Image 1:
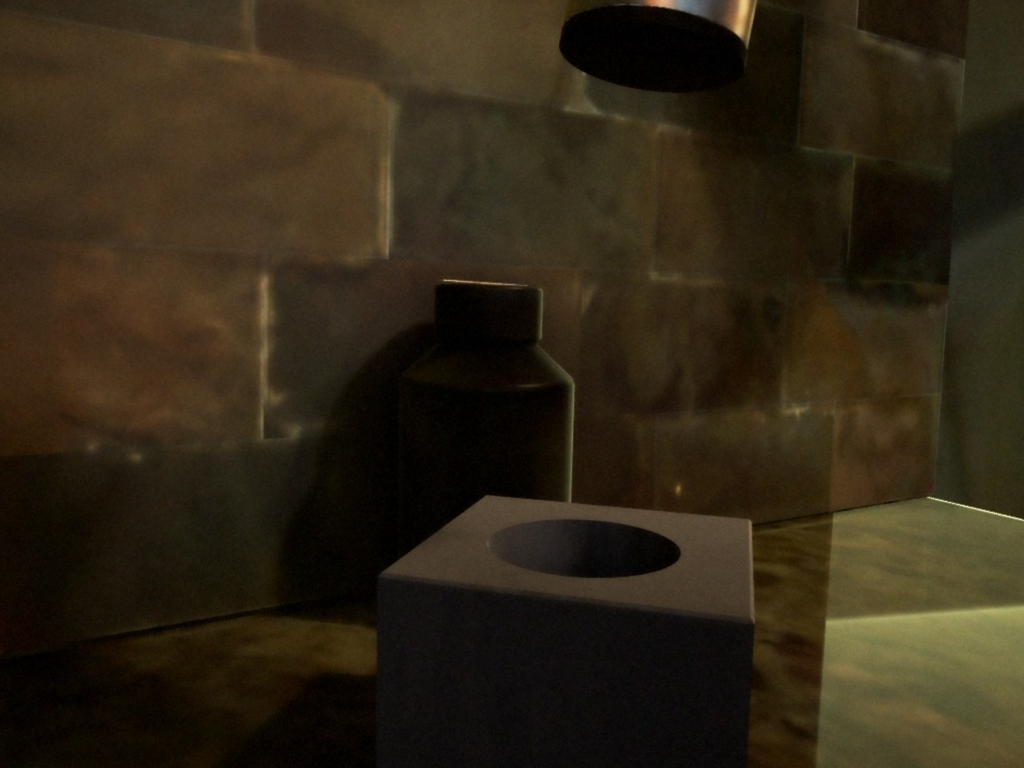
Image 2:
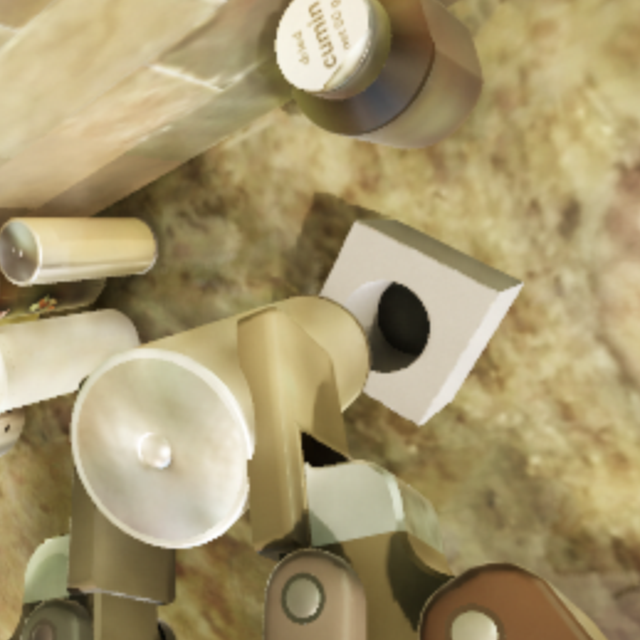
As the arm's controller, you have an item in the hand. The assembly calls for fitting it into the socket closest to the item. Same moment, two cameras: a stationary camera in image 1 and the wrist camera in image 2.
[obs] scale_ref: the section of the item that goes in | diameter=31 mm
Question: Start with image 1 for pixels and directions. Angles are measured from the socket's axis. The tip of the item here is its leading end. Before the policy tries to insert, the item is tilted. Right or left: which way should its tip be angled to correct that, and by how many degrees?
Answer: Right, 8 degrees
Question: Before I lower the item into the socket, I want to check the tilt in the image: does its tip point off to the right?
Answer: No
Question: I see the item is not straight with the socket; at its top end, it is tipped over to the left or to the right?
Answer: It is tipped to the right.
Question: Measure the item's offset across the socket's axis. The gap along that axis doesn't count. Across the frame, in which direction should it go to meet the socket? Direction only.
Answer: left
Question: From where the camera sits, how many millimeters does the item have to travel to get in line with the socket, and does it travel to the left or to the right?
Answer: 8.3 mm, to the left
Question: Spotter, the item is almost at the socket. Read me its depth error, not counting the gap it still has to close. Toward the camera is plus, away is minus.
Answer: -6.5 mm
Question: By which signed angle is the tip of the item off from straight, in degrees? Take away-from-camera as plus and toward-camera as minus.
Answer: -3°
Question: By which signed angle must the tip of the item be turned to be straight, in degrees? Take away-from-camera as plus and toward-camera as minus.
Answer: +3°
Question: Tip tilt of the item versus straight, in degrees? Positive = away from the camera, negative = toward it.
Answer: -3°
